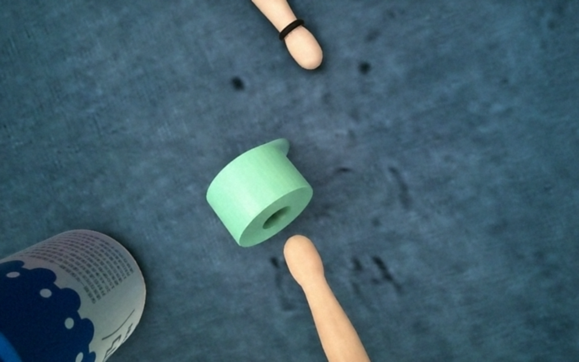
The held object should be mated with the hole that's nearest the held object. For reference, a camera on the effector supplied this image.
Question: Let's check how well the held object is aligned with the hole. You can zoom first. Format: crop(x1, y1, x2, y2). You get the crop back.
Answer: crop(220, 172, 410, 362)
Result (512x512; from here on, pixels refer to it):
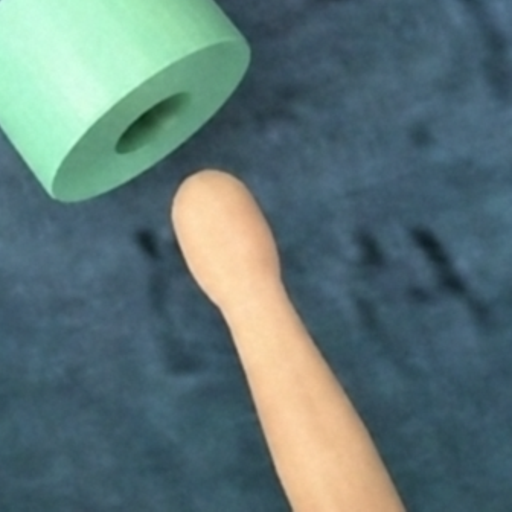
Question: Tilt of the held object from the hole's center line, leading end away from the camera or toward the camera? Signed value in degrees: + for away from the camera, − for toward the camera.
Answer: -9
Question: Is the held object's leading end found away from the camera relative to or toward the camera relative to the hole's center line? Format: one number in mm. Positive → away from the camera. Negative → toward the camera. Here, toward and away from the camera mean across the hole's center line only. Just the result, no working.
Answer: 2.7
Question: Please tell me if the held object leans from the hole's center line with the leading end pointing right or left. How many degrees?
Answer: Right, 13 deg
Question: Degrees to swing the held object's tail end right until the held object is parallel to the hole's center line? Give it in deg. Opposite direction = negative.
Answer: 13
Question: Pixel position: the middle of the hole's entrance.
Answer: (153, 123)
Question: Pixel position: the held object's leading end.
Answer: (196, 174)
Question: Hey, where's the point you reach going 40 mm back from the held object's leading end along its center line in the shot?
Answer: (312, 430)
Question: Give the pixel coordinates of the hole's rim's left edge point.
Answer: (116, 152)
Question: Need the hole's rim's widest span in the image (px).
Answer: 95 px
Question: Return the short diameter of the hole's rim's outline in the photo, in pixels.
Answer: 28 px
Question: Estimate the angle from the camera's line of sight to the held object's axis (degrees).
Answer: 85 deg
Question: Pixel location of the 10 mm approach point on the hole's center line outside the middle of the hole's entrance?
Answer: (193, 174)
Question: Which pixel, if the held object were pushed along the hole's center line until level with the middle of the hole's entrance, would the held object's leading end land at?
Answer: (158, 126)
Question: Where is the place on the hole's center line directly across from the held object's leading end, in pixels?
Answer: (191, 172)
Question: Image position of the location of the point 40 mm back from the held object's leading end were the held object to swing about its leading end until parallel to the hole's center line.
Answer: (368, 397)
